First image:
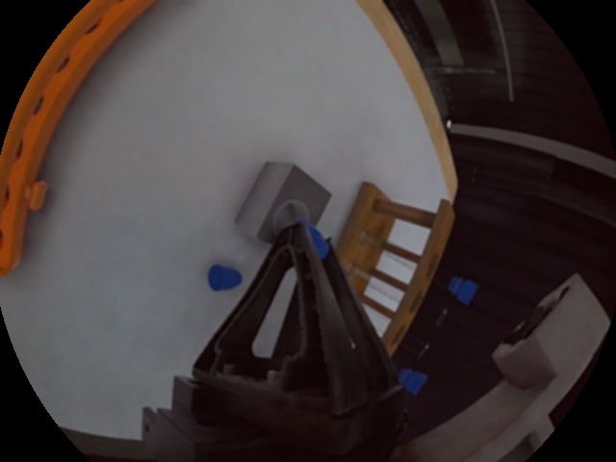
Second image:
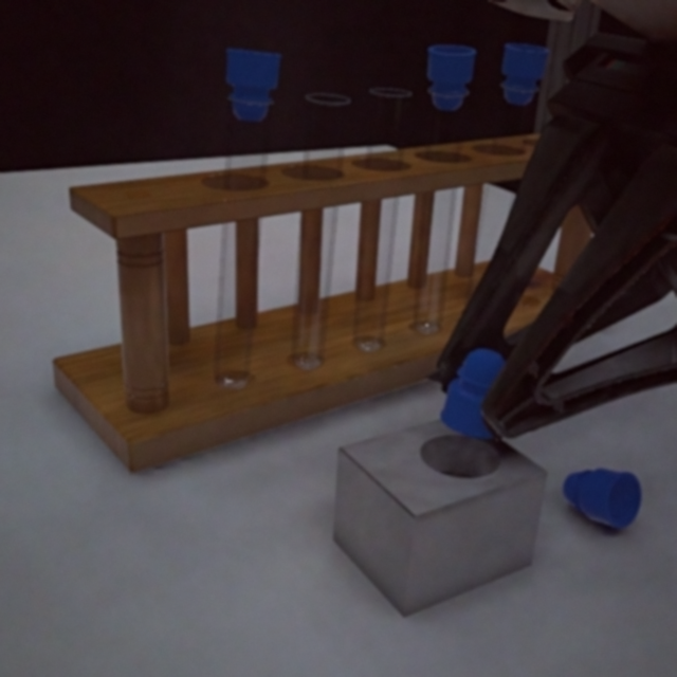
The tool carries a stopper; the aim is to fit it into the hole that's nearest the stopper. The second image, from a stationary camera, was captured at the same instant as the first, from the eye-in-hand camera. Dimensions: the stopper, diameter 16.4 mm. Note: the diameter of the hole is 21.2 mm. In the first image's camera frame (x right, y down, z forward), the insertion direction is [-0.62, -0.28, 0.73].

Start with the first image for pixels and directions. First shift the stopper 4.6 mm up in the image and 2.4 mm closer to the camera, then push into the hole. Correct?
No. Swing the stopper's tail end 8 degrees up in the image, pivoting on its leading end. Then make that move, and push it straight in.
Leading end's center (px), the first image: (299, 234)
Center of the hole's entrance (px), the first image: (291, 221)
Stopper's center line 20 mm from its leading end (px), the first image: (321, 252)
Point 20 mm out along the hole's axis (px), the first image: (315, 232)
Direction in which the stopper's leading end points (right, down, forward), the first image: [-0.54, -0.40, 0.74]
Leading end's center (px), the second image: (470, 423)
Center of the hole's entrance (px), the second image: (460, 455)
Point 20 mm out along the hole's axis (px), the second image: (468, 388)
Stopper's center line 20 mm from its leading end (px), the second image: (488, 354)
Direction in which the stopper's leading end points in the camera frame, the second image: [-0.18, 0.92, 0.35]
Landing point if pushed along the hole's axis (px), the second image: (467, 447)
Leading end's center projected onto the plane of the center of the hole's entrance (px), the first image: (291, 230)
